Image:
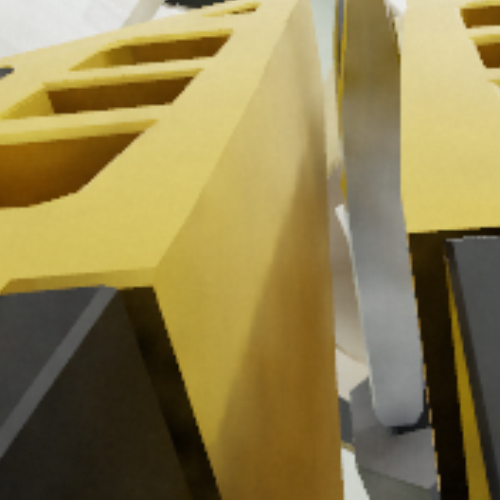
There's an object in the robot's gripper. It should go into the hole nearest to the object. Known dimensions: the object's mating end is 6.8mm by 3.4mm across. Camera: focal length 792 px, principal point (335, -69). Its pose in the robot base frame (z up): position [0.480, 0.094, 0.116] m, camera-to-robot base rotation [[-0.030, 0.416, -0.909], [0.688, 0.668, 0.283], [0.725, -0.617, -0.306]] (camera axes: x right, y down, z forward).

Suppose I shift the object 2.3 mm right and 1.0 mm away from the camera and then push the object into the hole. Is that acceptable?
Not yet. Swing the object's back end 9° left and 7° away from the camera, pivoting on its leading end. Then make that move, and guide it straight in.
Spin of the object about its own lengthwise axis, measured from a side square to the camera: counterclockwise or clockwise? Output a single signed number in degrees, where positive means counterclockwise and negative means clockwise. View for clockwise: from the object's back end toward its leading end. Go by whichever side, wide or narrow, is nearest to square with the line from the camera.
2
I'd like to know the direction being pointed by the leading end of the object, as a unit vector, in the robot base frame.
[-0.08, 0.78, -0.62]
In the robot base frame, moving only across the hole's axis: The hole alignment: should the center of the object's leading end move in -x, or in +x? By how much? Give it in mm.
1.6 mm -x
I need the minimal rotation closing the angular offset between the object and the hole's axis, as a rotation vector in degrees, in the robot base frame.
[10, -2, -4]
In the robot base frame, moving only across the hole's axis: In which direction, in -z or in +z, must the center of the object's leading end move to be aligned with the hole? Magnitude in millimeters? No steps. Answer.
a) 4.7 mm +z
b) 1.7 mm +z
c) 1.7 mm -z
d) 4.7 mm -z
b
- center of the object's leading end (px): (398, 414)
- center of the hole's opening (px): (415, 410)
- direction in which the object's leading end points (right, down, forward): [0.09, 0.87, 0.48]
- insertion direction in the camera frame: [0.27, 0.88, 0.39]
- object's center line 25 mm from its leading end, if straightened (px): (349, 281)
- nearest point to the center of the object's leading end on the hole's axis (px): (412, 400)
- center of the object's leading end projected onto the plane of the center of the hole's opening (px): (402, 424)
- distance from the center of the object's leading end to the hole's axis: 2.5 mm
